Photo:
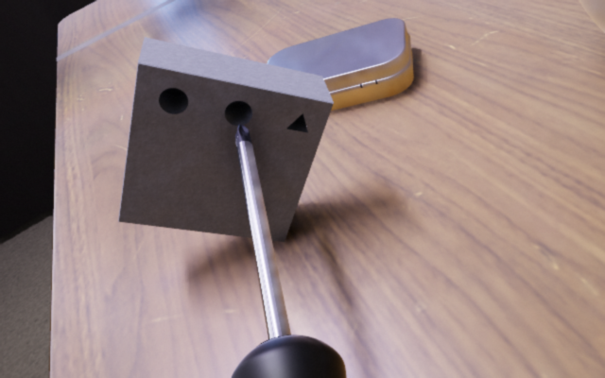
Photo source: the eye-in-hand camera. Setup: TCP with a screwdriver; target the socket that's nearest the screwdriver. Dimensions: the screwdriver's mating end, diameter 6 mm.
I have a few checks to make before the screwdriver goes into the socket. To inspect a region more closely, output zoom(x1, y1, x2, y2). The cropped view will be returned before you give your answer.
zoom(180, 60, 280, 160)
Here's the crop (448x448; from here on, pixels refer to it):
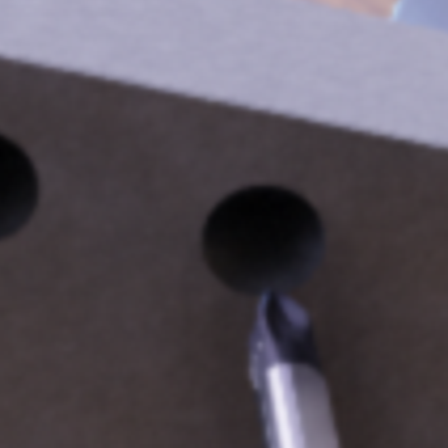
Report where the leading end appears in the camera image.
(273, 296)
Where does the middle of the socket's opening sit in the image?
(263, 241)
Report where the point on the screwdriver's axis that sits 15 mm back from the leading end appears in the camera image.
(291, 399)
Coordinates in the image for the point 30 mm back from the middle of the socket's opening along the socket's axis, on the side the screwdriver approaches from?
(283, 423)
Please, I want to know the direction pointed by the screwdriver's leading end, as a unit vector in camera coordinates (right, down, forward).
[-0.19, -0.66, 0.73]
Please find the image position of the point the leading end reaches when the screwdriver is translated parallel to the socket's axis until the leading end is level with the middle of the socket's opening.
(271, 282)
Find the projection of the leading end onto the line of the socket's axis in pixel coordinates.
(265, 256)
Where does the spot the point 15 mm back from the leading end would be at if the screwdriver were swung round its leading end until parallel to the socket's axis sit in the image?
(282, 385)
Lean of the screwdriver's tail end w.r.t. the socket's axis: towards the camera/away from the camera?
away
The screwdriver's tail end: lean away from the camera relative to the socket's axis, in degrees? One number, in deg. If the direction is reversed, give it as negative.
+6
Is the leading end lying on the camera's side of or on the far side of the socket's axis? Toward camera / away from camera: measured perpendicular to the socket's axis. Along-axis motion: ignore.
far side
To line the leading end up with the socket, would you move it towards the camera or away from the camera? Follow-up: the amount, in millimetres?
towards, 4 mm
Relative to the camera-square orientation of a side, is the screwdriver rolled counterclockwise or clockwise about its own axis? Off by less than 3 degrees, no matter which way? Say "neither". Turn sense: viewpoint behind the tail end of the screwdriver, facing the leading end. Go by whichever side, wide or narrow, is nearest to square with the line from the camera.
clockwise
